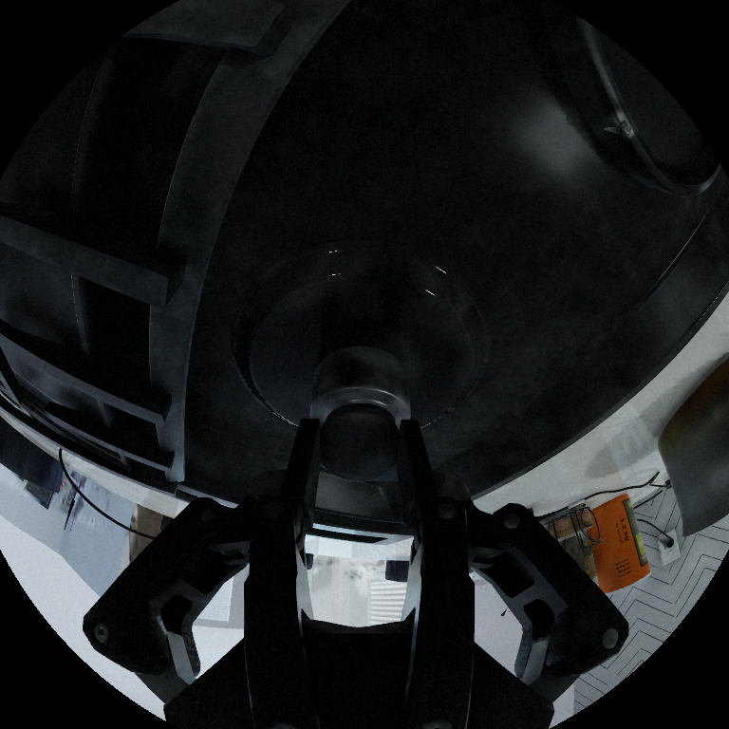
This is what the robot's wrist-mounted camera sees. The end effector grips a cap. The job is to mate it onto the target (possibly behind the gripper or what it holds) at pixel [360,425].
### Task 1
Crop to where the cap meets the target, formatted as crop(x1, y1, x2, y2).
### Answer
crop(280, 340, 430, 490)
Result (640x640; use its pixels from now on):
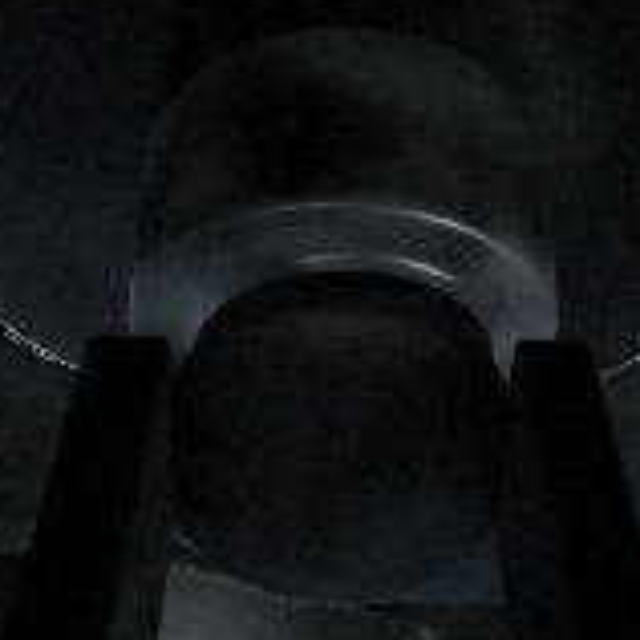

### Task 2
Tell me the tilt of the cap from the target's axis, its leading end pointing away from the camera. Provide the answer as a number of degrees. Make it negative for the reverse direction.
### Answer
27
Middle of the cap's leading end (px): (338, 438)
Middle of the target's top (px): (341, 363)
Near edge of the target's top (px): (343, 263)
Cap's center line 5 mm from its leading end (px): (337, 467)
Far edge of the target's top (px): (341, 443)
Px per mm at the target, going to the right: 9.8
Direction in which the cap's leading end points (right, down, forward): [-0.01, -0.30, 0.96]
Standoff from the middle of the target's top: 9 mm
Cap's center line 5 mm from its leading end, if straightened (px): (337, 483)
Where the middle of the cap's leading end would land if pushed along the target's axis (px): (338, 362)
